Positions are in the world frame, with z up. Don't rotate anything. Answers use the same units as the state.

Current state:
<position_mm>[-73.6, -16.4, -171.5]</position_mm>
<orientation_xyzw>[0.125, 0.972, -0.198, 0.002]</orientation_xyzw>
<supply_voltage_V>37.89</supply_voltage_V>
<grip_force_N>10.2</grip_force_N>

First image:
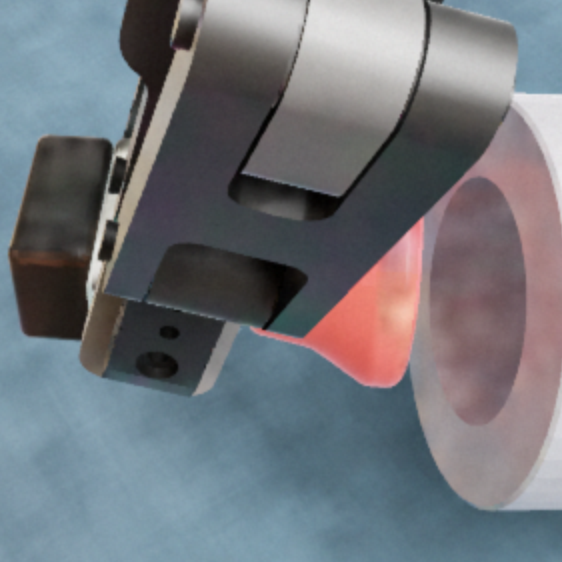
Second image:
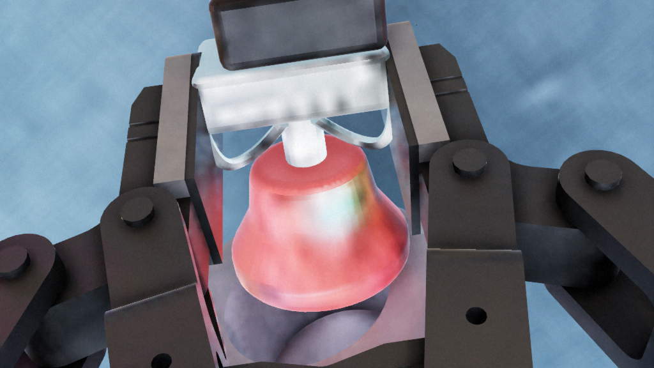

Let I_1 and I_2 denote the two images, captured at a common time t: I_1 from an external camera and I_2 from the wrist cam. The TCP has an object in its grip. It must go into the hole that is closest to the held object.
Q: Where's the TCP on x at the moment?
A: -73.6
